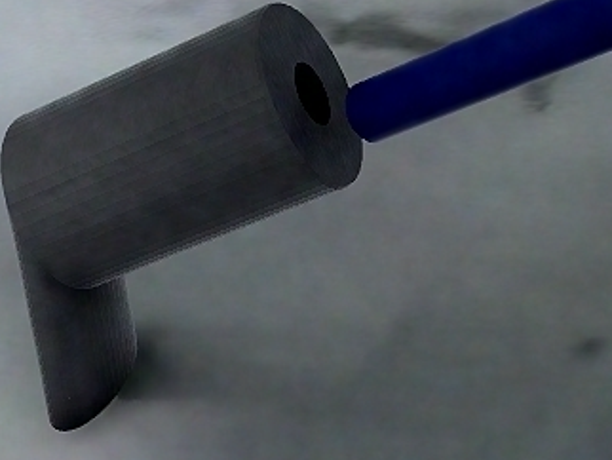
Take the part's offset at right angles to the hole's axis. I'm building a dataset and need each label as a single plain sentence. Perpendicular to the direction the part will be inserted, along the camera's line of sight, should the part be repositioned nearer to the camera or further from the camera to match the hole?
It should be repositioned further from the camera.
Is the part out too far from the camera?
No
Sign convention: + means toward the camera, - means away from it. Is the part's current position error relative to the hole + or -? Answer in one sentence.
The error is +.
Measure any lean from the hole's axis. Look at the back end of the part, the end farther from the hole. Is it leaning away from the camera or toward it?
Toward it
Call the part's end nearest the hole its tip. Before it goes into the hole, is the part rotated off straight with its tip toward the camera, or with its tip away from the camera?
It's rotated with its tip away from the camera.
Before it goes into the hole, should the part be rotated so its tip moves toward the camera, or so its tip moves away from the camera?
It should be rotated so its tip moves toward the camera.
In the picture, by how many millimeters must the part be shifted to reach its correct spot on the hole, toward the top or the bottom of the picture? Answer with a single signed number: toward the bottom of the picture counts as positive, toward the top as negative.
-4.8 mm
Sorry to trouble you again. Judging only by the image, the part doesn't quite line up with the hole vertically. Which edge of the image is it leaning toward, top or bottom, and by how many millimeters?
Bottom, 4.8 mm
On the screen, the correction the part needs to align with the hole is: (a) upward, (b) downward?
(a) upward
